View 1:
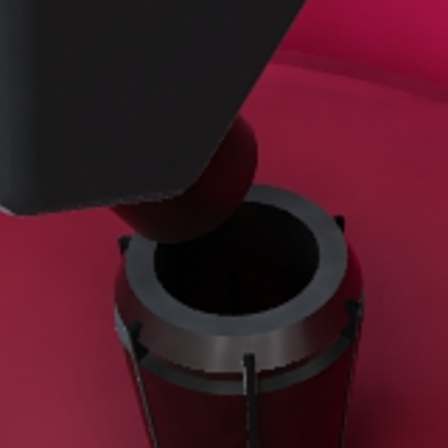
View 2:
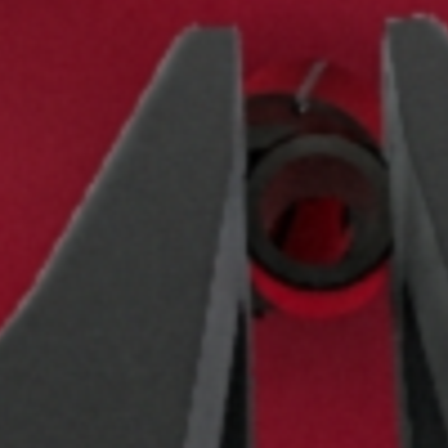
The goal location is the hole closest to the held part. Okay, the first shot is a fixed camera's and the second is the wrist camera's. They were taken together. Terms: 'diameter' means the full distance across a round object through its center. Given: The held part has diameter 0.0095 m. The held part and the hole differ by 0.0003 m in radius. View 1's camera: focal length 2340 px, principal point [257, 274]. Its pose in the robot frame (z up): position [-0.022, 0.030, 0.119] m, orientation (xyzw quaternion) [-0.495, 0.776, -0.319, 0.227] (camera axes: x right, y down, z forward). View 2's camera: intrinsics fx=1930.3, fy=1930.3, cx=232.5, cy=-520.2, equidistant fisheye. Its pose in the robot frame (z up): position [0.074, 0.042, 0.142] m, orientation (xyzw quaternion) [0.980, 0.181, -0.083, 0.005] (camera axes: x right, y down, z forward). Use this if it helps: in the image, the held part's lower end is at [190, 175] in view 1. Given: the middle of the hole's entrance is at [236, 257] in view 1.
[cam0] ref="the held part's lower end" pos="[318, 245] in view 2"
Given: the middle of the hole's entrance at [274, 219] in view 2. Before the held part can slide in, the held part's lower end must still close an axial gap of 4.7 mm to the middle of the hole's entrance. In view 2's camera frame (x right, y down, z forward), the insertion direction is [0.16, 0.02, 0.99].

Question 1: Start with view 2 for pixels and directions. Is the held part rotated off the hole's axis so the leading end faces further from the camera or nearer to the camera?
further
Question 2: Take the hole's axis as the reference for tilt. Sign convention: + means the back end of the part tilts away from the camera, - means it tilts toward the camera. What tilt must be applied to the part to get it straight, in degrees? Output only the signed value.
+30
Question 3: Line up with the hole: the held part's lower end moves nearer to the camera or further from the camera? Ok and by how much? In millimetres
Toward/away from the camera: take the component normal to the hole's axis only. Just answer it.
1.2 mm further
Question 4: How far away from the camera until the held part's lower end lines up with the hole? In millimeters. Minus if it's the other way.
1.2
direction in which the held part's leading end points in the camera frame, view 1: [0.45, 0.42, 0.79]
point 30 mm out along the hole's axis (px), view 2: [190, 415]
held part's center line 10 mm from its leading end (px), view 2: [319, 222]
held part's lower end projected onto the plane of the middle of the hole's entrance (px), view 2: [327, 220]
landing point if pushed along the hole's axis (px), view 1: [195, 231]
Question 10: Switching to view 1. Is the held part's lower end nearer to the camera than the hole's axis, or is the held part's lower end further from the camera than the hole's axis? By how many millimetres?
2.5 mm further
